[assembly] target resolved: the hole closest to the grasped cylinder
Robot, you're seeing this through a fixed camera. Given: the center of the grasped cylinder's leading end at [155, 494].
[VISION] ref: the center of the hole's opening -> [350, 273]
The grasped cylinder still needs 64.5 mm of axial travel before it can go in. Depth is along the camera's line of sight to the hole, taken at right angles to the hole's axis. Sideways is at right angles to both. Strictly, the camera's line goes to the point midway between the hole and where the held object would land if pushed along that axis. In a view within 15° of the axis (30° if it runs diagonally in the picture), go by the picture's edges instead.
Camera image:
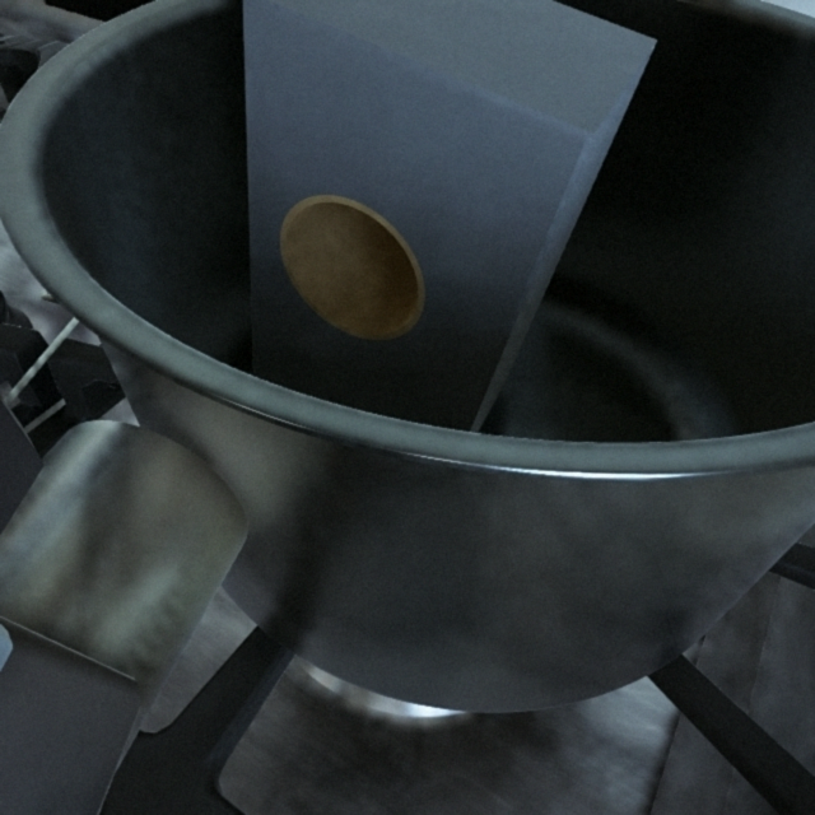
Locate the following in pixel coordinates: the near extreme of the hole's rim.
[388, 231]

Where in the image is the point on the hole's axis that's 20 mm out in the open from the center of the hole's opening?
[299, 326]

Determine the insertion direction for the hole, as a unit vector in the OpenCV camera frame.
[0.44, -0.66, 0.61]

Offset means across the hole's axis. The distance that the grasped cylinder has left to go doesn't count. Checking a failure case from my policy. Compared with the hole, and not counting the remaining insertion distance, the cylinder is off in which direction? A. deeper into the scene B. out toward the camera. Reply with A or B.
B

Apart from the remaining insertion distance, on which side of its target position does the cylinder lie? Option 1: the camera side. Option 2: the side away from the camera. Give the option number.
1

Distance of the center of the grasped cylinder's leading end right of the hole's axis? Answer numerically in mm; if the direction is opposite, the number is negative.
1.4

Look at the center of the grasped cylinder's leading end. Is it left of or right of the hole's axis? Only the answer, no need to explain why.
Right

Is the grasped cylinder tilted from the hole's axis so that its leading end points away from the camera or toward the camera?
Away

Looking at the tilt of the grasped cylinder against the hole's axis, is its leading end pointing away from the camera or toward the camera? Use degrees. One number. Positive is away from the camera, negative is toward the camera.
10

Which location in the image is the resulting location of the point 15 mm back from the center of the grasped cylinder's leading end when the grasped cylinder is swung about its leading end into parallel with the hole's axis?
[82, 573]

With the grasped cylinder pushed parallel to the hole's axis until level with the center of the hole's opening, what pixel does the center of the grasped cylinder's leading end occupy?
[359, 272]

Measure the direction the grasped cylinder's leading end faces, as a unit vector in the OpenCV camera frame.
[0.27, -0.65, 0.71]

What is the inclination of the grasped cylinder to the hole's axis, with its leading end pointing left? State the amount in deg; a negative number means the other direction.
6
